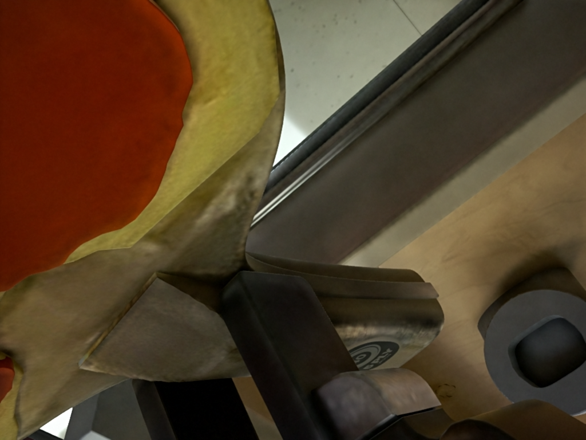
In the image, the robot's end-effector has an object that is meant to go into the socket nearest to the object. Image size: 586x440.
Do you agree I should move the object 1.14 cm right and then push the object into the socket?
Not yet. Swing the object's tail end 4.3° right and 3.3° up in the image, pivoting on its leading end. Then make that move, and push it straight in.
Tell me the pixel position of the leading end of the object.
[396, 321]
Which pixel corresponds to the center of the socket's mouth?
[546, 351]
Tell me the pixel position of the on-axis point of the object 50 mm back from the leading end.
[296, 314]
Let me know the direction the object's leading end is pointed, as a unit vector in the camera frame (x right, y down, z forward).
[0.64, 0.17, 0.75]
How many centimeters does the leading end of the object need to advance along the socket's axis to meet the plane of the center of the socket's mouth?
Hard to tell from nearly end-on: probably 13.30 to 16.70 cm. A side view would settle it.
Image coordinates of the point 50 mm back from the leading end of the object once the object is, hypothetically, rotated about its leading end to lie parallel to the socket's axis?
[307, 301]
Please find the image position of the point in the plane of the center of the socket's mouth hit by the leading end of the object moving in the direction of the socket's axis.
[522, 350]
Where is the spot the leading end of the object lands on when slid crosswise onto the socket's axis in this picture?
[430, 322]
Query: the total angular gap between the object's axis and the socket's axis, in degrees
5.4°
